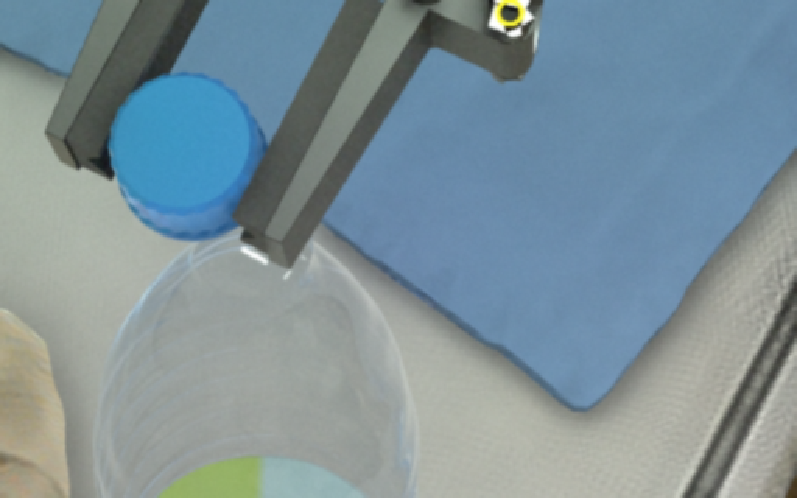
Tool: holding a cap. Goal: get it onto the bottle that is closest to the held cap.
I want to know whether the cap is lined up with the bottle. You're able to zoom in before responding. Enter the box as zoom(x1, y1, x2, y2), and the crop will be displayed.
zoom(80, 0, 470, 390)
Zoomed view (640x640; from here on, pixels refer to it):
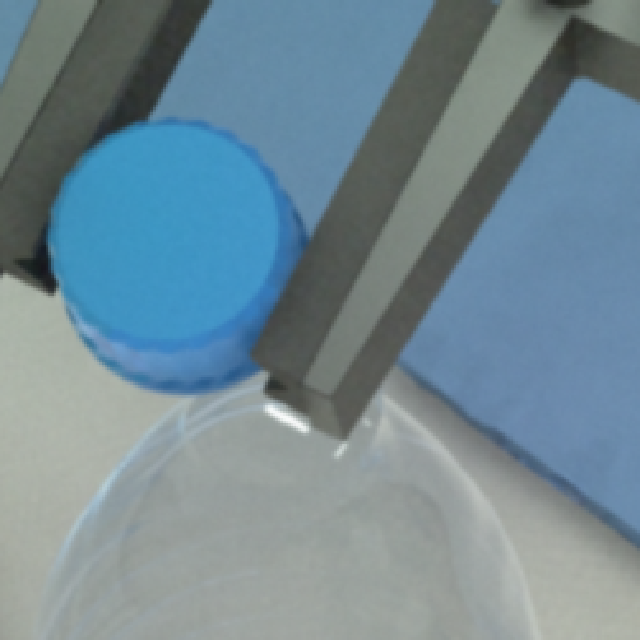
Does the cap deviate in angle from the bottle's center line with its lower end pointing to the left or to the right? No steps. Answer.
Right
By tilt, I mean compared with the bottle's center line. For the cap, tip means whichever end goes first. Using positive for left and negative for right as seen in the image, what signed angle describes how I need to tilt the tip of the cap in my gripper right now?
6°
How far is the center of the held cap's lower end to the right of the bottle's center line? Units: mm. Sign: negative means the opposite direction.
-12
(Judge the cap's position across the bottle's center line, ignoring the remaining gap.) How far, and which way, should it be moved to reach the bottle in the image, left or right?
12 mm right
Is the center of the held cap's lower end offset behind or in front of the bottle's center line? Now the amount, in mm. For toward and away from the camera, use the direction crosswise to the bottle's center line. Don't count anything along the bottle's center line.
14 mm behind
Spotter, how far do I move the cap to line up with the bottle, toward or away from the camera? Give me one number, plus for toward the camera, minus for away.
+14 mm
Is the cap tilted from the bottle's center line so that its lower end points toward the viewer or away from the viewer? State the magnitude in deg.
16° away
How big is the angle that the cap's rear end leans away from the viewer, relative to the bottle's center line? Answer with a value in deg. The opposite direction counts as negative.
-16
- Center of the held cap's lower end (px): (188, 273)
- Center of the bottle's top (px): (283, 398)
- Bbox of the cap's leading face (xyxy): [64, 153, 312, 395]
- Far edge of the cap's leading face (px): (180, 153)
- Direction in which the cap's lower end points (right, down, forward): [0.05, 0.23, 0.97]
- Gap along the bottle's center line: 9 mm
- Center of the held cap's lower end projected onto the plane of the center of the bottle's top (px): (190, 307)
